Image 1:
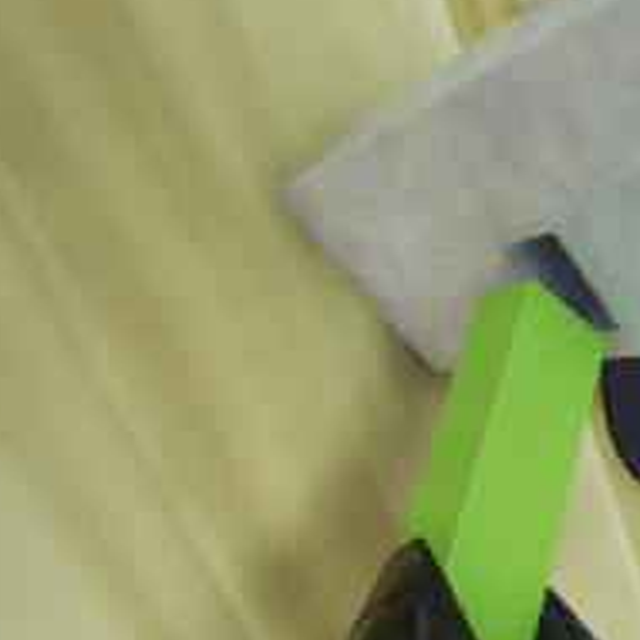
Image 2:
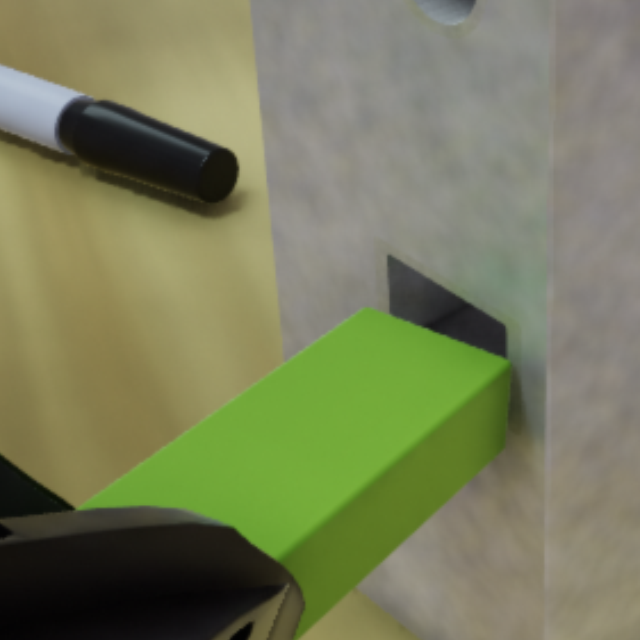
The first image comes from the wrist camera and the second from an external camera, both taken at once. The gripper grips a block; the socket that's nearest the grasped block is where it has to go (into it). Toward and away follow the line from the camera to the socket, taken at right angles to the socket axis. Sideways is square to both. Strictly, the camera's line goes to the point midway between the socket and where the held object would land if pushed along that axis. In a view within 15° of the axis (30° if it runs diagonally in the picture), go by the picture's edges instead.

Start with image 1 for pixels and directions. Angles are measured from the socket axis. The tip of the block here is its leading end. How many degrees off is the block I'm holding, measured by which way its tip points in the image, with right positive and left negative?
-17°
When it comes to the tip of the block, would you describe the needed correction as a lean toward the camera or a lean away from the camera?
Away
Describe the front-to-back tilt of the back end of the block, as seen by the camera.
Leaning away from the camera
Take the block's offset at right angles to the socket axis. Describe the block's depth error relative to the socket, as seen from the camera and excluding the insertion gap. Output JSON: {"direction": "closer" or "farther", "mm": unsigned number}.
{"direction": "farther", "mm": 4}
